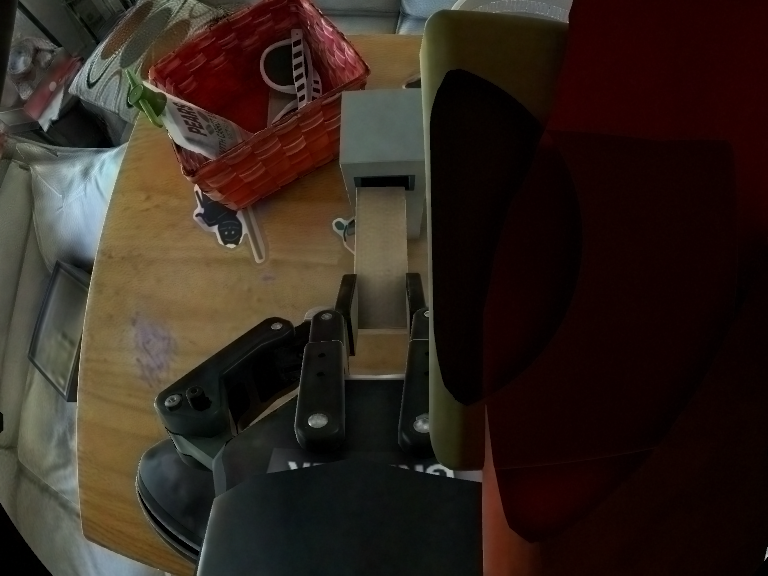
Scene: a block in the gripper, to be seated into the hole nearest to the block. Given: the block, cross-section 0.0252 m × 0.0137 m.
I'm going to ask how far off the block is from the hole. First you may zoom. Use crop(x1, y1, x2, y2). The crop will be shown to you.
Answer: crop(240, 130, 520, 410)
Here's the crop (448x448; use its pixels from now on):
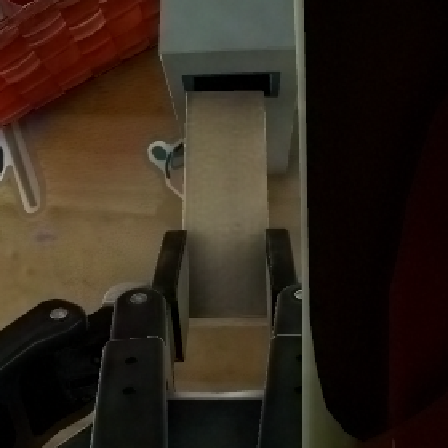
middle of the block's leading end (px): (225, 101)
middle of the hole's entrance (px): (231, 86)
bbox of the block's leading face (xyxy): [186, 90, 264, 112]
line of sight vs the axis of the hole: 61 degrees
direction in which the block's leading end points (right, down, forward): [-0.01, -0.95, 0.30]
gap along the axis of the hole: 2.3 mm
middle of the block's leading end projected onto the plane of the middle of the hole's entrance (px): (225, 95)
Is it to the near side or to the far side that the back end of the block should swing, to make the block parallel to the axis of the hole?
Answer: far side
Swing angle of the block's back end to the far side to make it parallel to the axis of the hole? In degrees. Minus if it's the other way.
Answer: 4
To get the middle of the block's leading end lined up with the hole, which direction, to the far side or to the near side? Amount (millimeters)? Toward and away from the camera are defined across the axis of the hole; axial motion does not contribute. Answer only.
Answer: 6.1 mm to the near side
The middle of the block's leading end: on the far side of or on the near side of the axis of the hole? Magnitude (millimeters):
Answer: 6.1 mm to the far side
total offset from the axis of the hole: 6.5 mm
